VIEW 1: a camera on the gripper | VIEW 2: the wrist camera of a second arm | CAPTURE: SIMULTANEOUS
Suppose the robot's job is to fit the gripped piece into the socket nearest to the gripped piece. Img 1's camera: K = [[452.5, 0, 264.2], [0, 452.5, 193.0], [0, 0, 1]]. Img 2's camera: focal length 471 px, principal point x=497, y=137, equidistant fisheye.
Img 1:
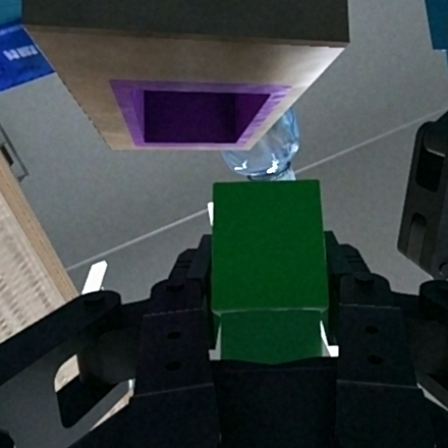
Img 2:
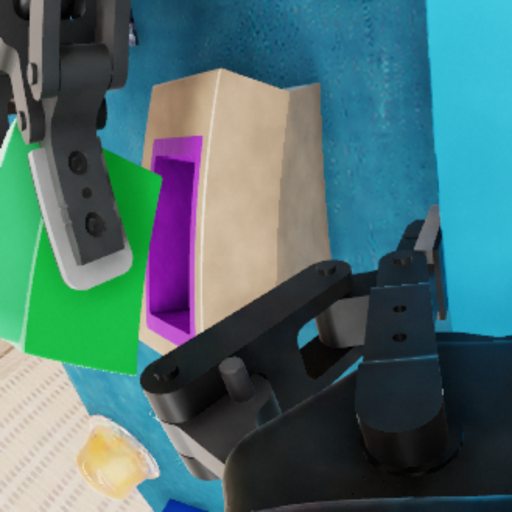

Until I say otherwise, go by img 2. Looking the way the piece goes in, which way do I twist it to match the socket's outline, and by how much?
Clockwise, 12°
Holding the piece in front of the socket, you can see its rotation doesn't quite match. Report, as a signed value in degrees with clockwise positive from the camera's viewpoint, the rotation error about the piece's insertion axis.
-12 degrees
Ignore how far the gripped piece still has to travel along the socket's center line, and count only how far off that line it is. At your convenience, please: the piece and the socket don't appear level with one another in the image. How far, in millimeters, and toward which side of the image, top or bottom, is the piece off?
Toward the bottom, 12 mm
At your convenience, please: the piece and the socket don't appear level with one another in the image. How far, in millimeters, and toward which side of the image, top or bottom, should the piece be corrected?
Toward the top, 12 mm
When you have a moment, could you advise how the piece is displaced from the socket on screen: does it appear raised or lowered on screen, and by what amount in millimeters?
Lowered, 12 mm
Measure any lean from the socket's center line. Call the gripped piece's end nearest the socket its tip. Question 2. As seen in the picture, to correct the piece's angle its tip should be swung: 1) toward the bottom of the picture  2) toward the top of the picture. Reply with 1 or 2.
2
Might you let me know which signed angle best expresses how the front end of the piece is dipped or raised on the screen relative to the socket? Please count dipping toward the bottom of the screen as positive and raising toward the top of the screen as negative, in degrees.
+15°
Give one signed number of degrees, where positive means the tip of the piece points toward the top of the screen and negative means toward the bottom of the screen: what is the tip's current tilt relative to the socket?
-15
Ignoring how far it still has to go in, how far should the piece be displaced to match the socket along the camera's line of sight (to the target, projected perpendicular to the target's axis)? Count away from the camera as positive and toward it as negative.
+23 mm
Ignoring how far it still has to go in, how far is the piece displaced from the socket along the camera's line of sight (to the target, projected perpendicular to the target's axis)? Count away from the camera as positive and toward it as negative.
-23 mm
